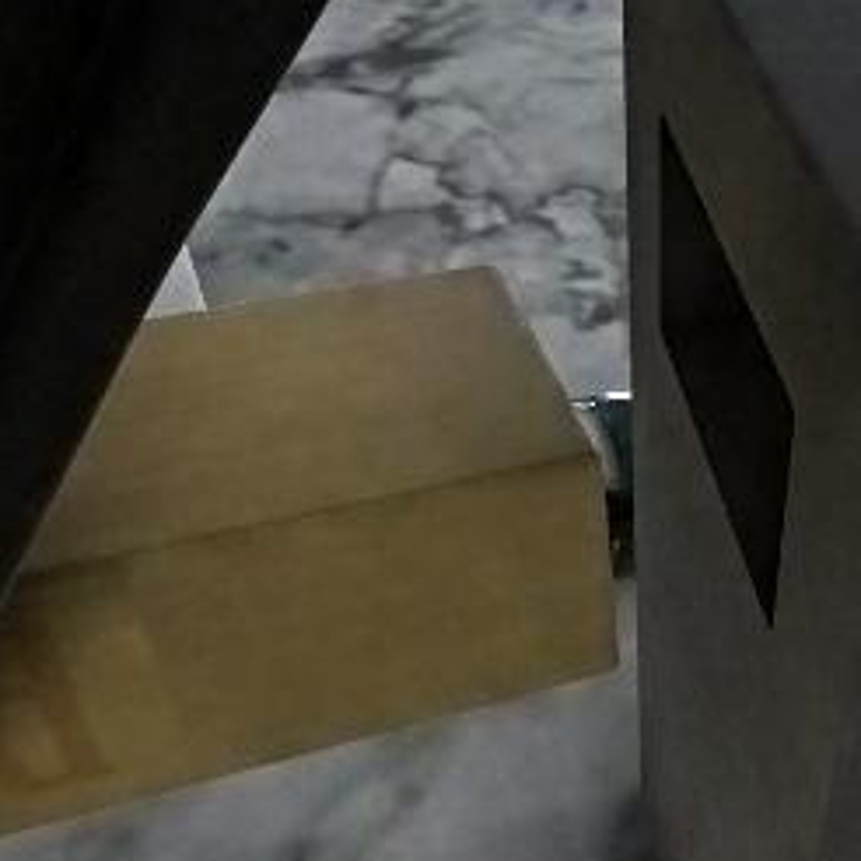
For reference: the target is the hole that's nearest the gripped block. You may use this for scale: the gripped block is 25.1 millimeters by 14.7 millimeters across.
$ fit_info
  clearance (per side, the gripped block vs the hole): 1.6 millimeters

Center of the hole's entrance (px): [713, 361]
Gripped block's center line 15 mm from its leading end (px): [295, 505]
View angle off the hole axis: 78°
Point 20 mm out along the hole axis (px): [370, 412]
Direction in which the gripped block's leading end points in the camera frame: [0.93, -0.21, 0.31]
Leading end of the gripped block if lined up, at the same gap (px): [547, 386]
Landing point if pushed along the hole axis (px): [715, 425]
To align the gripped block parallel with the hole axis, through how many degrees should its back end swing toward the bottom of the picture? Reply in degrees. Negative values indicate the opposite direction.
-3
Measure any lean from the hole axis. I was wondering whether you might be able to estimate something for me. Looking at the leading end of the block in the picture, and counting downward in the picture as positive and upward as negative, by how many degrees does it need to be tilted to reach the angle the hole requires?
+3°
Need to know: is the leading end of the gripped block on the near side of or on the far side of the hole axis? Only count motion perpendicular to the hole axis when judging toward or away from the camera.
Far side
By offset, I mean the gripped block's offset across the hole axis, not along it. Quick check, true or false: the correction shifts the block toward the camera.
True
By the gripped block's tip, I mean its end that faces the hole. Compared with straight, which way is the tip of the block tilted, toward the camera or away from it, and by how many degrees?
Away from the camera, 5°
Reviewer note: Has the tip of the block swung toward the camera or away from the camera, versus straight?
The tip has swung 5° away from the camera.
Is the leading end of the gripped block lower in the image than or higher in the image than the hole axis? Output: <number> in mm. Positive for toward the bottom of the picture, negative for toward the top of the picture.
3.9
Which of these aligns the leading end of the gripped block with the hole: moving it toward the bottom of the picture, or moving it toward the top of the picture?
Up
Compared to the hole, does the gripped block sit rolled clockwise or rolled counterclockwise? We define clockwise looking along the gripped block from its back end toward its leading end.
Counterclockwise
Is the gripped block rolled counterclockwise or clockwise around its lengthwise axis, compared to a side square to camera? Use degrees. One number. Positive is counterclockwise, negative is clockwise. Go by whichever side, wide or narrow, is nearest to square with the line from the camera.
-33
